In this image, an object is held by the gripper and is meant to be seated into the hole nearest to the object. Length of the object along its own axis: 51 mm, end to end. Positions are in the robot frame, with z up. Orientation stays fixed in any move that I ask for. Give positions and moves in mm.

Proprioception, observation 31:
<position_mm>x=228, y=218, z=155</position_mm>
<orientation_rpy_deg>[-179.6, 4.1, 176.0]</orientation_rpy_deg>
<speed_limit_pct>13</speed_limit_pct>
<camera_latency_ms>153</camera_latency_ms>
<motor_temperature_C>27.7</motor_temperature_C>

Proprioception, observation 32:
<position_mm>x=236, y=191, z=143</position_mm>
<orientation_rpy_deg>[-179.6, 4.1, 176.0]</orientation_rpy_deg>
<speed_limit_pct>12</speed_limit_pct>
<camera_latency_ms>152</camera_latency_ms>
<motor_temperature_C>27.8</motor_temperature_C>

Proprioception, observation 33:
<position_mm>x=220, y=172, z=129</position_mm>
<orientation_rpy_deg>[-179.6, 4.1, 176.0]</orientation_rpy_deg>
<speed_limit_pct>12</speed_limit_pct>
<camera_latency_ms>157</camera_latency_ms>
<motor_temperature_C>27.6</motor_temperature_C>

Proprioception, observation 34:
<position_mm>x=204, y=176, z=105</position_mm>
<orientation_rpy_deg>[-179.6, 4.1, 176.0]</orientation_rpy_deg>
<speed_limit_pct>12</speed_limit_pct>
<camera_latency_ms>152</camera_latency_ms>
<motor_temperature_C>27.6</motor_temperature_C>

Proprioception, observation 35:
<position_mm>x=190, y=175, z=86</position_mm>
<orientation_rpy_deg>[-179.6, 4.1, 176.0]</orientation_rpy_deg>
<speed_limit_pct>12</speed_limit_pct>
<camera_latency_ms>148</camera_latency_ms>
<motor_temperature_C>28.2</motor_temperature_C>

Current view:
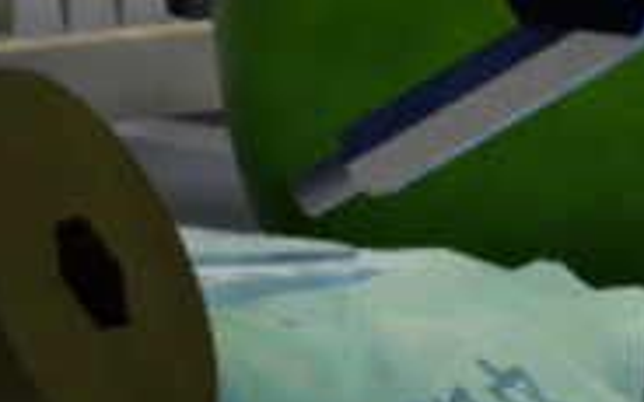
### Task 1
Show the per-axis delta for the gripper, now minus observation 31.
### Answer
x=-38, y=-43, z=-69
